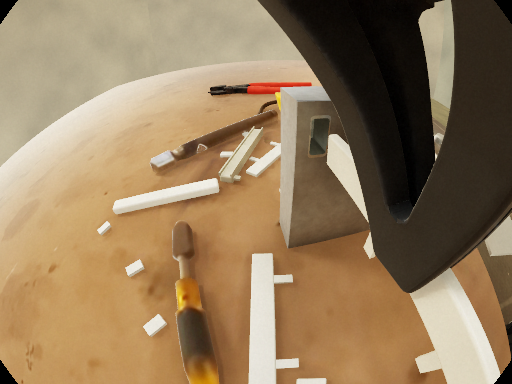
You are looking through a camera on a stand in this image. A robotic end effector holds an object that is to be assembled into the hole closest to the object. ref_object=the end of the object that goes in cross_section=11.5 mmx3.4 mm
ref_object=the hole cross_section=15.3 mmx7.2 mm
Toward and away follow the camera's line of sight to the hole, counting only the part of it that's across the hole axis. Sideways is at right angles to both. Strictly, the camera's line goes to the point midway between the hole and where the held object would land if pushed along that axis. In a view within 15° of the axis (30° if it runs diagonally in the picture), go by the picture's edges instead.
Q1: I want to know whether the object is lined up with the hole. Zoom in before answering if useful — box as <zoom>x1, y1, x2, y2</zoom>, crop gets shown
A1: <zoom>270, 100, 380, 210</zoom>
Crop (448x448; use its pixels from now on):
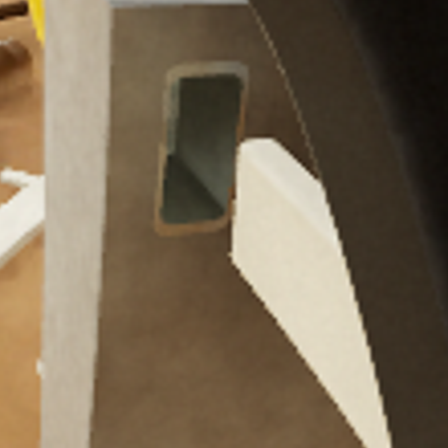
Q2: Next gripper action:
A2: Roll the object 3° clockwise, as seen from its tail end. Then slide it straight in.
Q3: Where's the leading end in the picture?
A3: (250, 199)
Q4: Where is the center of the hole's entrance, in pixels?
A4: (200, 152)
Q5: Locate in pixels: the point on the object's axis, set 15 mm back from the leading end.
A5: (337, 299)
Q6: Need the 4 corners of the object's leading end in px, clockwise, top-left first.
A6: (235, 138), (273, 134), (262, 255), (227, 261)
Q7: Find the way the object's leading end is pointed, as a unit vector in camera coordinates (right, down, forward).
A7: [-0.14, -0.62, 0.77]
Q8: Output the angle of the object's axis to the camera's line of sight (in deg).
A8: 38°
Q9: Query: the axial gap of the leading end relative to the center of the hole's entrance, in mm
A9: 9.6 mm
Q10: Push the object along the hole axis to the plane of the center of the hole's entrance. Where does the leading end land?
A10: (205, 149)
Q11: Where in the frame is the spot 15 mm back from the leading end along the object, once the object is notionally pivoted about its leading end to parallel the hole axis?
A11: (338, 304)
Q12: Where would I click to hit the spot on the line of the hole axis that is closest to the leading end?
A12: (245, 202)
